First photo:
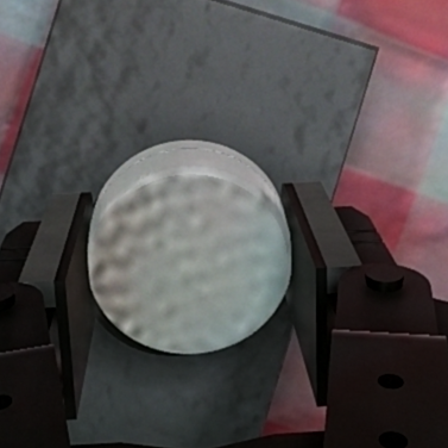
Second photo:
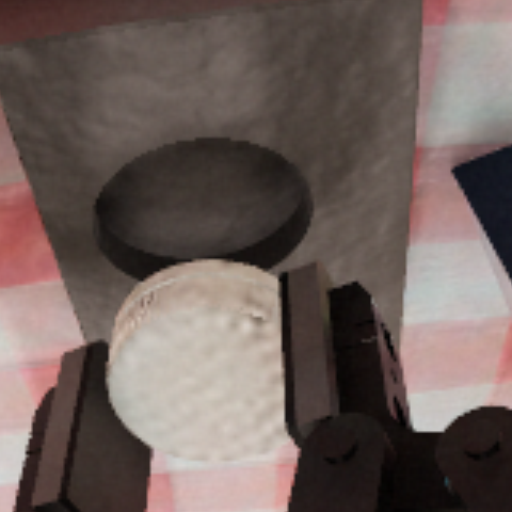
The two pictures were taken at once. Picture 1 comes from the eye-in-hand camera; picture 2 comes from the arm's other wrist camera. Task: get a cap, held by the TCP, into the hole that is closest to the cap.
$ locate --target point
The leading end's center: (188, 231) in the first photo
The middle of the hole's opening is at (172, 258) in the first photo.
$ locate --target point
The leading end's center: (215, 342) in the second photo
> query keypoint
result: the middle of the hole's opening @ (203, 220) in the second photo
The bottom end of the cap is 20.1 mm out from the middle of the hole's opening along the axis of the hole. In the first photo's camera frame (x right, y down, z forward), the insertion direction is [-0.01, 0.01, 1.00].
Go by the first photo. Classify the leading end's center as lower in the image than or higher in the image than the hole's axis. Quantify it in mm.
higher, 9.0 mm
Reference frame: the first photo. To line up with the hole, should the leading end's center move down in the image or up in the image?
down
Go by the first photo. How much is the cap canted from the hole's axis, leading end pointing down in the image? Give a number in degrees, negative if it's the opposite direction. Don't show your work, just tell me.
-16
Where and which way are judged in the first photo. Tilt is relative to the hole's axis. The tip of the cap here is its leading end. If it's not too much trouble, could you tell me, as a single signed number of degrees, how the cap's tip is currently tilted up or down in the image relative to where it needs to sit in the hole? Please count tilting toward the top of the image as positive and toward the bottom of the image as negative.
+16°
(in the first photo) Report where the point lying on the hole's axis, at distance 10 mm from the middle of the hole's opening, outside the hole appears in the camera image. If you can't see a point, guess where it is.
(170, 268)
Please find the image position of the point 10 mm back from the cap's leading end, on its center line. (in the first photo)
(189, 256)
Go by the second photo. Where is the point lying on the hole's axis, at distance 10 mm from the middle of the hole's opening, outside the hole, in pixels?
(208, 262)
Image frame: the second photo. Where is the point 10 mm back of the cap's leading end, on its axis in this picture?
(213, 380)
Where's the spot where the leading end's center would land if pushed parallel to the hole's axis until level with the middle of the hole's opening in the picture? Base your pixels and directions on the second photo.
(204, 254)
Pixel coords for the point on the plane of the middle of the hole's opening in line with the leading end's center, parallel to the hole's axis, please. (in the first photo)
(189, 215)
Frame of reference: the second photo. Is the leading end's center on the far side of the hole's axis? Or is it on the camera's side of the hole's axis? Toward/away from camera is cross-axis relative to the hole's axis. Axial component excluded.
far side
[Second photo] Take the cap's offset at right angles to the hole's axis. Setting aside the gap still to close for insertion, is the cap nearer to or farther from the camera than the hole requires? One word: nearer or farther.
farther
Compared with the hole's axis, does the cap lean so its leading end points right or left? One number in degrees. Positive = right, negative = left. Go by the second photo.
7
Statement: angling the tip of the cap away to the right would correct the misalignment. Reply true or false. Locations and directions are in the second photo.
false
